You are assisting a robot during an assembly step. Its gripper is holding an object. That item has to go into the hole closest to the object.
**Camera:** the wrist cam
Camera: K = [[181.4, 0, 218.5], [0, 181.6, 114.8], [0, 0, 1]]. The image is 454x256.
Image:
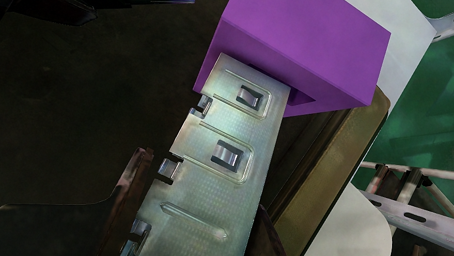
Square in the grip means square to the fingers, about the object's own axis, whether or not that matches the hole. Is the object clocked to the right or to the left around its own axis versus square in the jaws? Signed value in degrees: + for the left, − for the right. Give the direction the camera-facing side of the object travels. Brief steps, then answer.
Across its leading end, its midline runs from (218, 60) to (282, 93)
Square in the fingers, that would run from (220, 55) to (277, 96)
So it's rolled about 14° to the left
Final answer: +14
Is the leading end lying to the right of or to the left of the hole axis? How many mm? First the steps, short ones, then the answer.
Leading end at (250, 76), hole at (273, 87)
Gap along the axis ≈ 2.9 mm
Pushed straight in, it lands at (253, 71)
Its miss has a component of 24.7 px to the left
Scale that way ≈ 2.22 px/mm
Offset = 24.7 / 2.22 = 11.1 mm
Final answer: Left, 11.1 mm
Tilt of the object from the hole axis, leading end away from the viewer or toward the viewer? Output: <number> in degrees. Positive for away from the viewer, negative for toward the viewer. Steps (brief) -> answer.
If it were straight, the object would be seen about 65° from end-on
It's seen about 54° from end-on
Its rear end leans 65 - 54 = 11° toward the viewer, so its leading end points away from the viewer
Final answer: +11
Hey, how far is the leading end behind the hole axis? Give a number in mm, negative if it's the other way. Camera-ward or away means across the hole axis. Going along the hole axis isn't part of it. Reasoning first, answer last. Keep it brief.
Leading end at (250, 76), hole at (273, 87)
Gap along the axis ≈ 2.9 mm
Pushed straight in, it lands at (253, 71)
Its miss has a component of 8.2 px toward the viewer
Scale that way ≈ 0.99 px/mm
Offset = 8.2 / 0.99 = 8.3 mm
Final answer: -8.3
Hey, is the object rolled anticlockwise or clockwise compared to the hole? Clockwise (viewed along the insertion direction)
Anticlockwise
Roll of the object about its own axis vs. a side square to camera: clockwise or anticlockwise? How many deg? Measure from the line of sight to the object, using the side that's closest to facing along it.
Clockwise, 8°
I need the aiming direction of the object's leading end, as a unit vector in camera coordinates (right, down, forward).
[0.40, -0.84, 0.37]
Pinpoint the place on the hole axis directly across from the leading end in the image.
(271, 92)
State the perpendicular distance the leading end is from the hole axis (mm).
13.9 mm
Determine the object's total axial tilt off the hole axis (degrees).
11°
